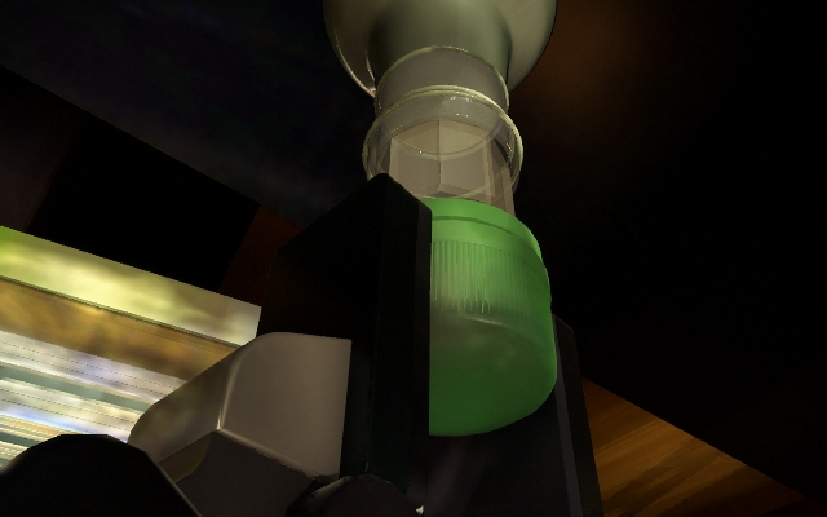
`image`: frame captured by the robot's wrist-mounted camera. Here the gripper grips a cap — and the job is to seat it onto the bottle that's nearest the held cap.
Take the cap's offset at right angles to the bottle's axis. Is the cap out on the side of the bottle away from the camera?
No
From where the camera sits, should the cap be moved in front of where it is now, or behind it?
behind
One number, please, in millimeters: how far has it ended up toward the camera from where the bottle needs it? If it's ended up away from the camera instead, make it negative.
+3.1 mm
